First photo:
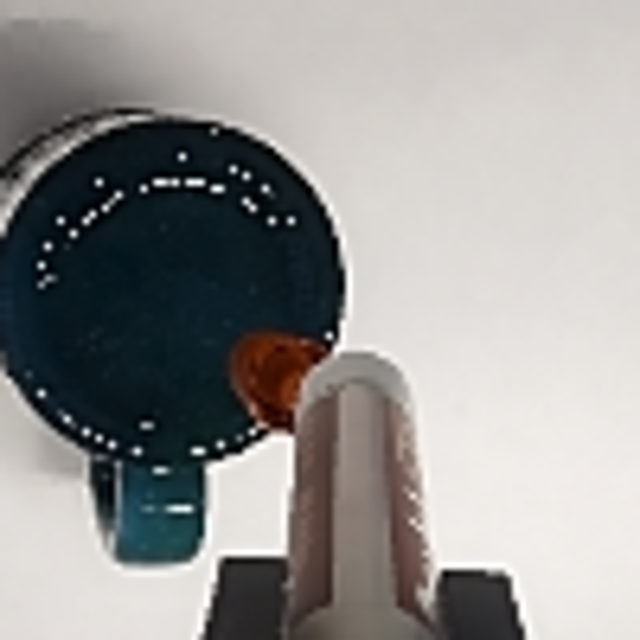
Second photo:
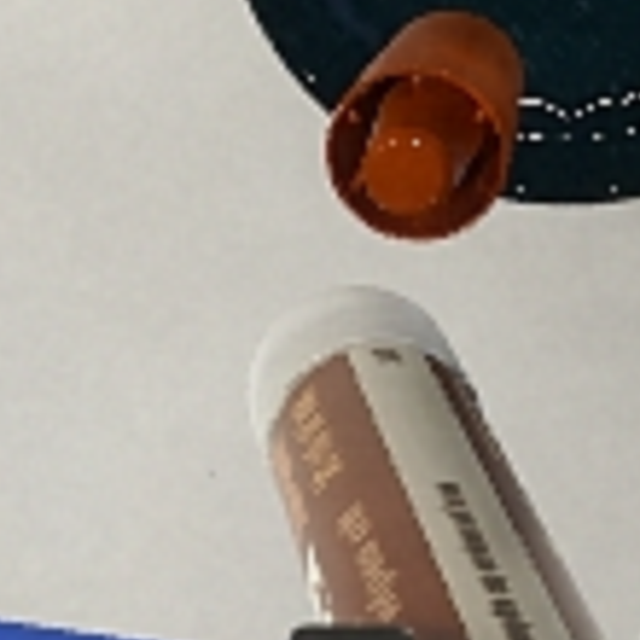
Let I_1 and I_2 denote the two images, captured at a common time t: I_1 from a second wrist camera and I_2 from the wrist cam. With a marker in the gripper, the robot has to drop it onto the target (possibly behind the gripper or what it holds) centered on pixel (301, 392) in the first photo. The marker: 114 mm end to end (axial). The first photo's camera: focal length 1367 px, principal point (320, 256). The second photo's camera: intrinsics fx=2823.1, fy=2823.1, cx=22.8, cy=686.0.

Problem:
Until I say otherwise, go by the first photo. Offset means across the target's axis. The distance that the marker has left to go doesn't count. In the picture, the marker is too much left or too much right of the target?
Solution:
Too much left
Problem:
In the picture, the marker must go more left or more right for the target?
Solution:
More right
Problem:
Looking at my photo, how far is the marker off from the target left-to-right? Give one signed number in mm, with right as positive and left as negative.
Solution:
-2 mm
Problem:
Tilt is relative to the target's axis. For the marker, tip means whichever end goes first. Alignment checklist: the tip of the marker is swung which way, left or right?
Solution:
right
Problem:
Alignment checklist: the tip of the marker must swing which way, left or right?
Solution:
left
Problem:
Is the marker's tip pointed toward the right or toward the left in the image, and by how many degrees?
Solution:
Toward the right, 17°
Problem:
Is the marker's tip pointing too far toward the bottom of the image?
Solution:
No
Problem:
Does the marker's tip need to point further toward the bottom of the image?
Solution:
Yes
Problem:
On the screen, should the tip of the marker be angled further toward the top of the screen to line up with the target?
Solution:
No
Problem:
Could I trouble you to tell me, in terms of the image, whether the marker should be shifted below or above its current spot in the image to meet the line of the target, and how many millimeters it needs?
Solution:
Below, 5 mm
